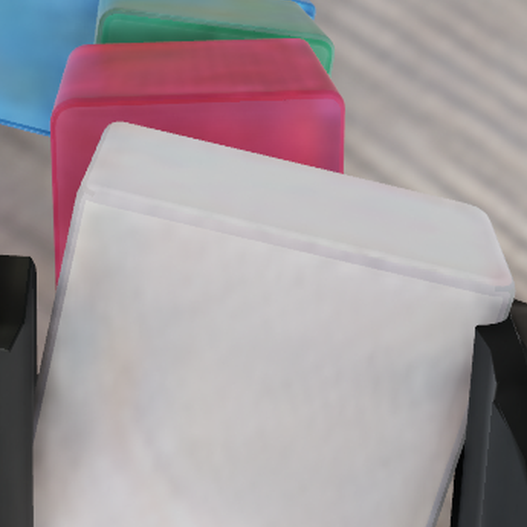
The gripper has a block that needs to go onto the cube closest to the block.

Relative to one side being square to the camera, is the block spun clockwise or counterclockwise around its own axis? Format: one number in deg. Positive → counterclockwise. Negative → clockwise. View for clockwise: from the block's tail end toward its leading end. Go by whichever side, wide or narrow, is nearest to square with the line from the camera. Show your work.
Across its leading end, its midline runs from (72, 280) to (436, 365)
Square to the camera, that would run from (69, 311) to (443, 334)
So it's rolled about 11° clockwise
=> -11
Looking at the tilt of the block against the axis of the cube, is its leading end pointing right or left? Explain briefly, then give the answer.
Leading end at (255, 323)
10 mm back along its center line: (251, 386)
If it were straight, that would be at (269, 377)
The difference has a component of 18.8 px left
At about 13.61 px/mm, that's 18.8 / 13.61 = 1.4 mm
Its tail end leans asin(1.4 / 10) = 8° that way, so its leading end points right
=> right
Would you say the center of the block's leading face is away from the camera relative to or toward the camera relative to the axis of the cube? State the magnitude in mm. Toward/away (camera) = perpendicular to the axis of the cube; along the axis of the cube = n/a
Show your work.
Leading end at (255, 323), cube at (200, 241)
Gap along the axis ≈ 25.7 mm
Pushed straight on, it lands at (230, 221)
Its miss has a component of 13.8 px toward the camera
Scale that way ≈ 9.31 px/mm
Offset = 13.8 / 9.31 = 1.5 mm
=> toward, 1.5 mm
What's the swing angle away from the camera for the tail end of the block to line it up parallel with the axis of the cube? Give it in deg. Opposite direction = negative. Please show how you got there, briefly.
Leading end at (255, 323)
10 mm back along its center line: (251, 386)
If it were straight, that would be at (269, 377)
The difference has a component of 5.8 px away from the camera
At about 12.43 px/mm, that's 5.8 / 12.43 = 0.5 mm
Its tail end leans asin(0.5 / 10) = 3° that way, so its leading end points toward the camera
=> -3
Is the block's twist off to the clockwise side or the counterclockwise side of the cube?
clockwise
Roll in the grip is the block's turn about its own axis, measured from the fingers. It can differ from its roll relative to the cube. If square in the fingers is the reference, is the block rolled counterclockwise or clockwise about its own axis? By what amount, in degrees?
clockwise, 10 degrees
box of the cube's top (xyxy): [47, 92, 348, 385]
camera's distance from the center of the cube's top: 12.6 cm
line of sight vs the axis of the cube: 20 degrees
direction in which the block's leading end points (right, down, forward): [0.04, -0.31, 0.95]
